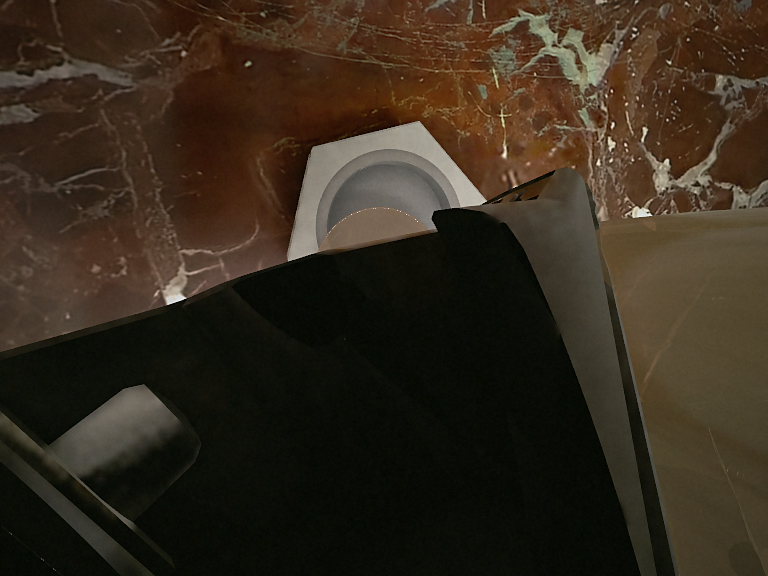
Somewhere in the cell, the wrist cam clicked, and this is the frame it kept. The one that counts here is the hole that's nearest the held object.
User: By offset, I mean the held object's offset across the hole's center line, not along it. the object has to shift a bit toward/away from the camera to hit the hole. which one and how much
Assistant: away, 1 mm
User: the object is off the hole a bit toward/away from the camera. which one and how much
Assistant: toward, 1 mm
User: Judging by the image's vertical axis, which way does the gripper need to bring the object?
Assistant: Up
